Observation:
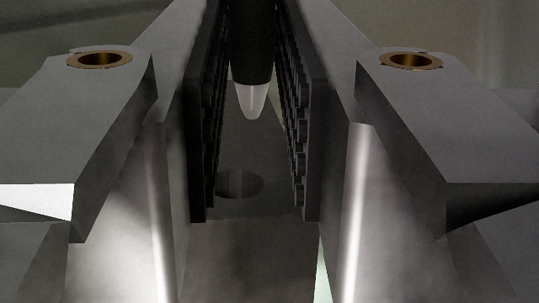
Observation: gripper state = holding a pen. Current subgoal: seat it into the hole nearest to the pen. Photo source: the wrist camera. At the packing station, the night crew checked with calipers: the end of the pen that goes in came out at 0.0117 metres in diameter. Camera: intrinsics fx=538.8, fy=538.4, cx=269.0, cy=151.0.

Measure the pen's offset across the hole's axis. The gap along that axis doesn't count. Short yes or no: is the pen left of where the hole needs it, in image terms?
No

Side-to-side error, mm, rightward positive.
4.2 mm
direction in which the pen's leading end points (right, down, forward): [-0.01, 0.90, 0.43]

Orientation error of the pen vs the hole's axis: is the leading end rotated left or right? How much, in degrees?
1° right

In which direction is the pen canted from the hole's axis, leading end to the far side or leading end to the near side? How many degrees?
0°

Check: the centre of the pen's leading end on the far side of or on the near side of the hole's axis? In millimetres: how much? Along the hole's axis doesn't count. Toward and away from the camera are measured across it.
2.6 mm to the near side

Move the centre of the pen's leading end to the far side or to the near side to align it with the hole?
far side
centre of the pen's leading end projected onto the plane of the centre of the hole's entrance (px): (250, 188)
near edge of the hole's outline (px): (234, 199)
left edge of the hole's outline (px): (205, 183)
